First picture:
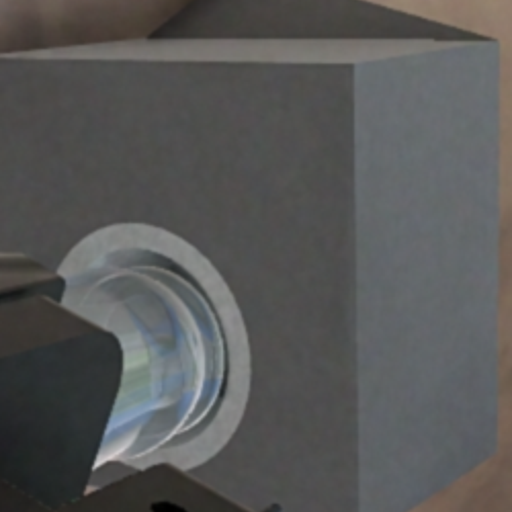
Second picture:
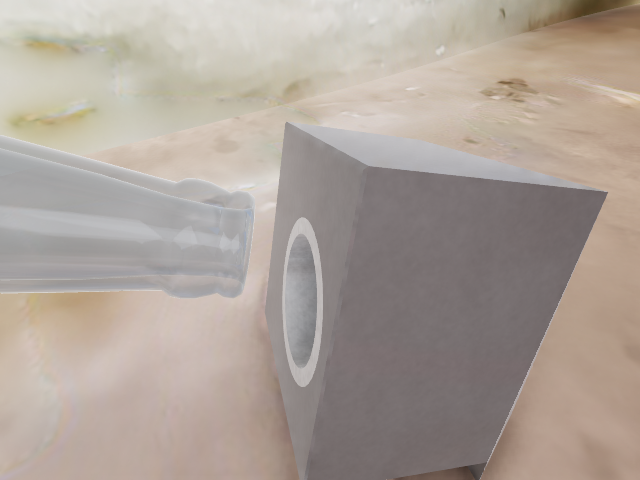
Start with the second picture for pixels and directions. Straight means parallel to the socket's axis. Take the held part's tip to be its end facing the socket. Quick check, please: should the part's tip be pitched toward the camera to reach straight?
No
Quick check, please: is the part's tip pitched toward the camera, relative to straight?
Yes
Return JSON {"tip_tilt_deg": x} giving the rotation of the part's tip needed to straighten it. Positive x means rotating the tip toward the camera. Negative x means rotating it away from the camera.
{"tip_tilt_deg": -2}
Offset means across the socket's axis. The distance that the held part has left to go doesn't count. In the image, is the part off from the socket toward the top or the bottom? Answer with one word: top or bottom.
top
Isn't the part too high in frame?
Yes
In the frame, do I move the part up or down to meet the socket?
down
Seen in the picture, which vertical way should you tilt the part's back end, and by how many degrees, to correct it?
Down, 5°
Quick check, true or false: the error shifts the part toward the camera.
True
